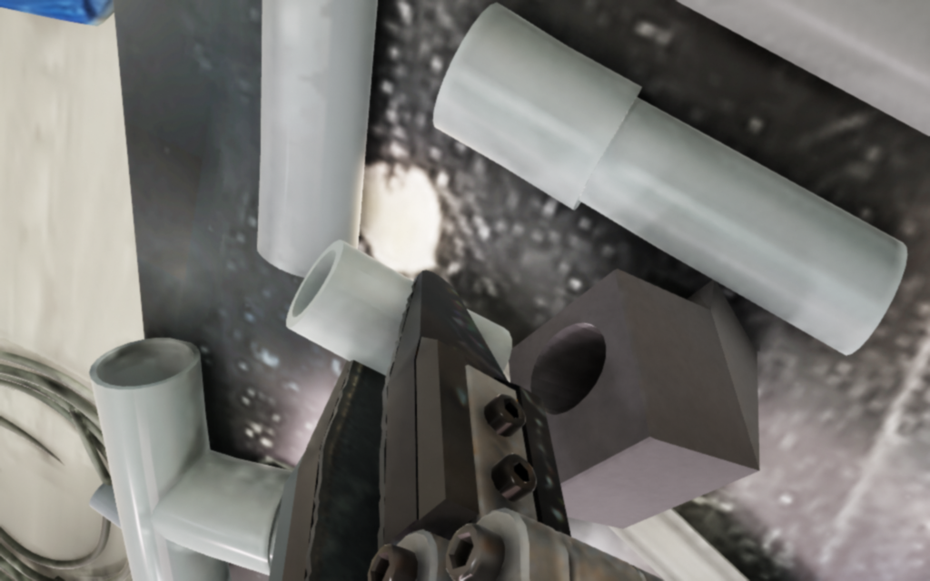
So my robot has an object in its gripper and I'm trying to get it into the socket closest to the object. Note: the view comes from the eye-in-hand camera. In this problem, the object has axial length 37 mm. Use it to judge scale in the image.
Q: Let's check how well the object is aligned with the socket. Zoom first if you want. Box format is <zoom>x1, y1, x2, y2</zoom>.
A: <zoom>220, 91, 710, 581</zoom>
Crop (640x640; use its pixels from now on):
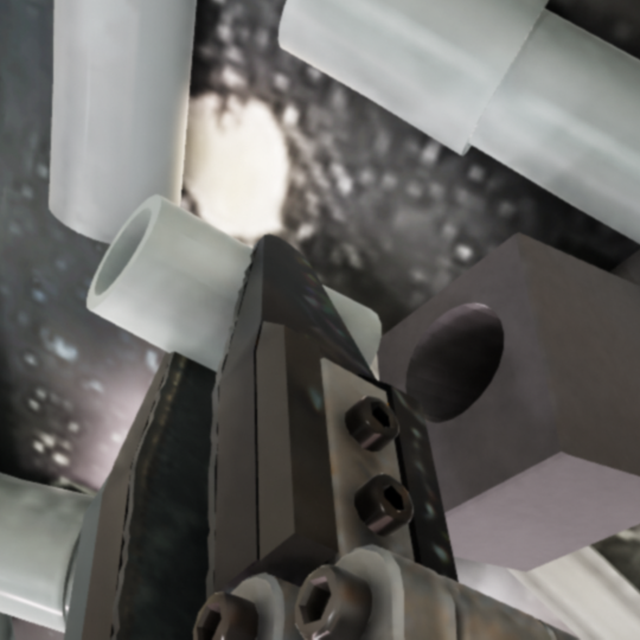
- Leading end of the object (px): [334, 360]
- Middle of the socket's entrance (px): [452, 361]
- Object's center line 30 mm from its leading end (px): [166, 272]
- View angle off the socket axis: 52 deg
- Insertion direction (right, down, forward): [0.83, 0.31, 0.47]
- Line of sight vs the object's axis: 60 deg
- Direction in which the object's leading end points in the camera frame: [0.78, 0.45, 0.44]
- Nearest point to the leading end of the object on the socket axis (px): [353, 328]
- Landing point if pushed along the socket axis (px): [432, 391]
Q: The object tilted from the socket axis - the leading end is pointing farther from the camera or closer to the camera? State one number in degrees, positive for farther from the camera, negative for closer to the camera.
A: -1
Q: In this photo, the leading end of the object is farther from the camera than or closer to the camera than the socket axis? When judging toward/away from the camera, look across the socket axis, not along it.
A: Farther
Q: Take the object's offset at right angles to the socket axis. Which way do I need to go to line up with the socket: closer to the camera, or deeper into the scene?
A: Closer to the camera.
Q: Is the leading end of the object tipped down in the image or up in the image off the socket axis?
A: Down
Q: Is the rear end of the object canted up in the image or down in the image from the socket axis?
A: Up
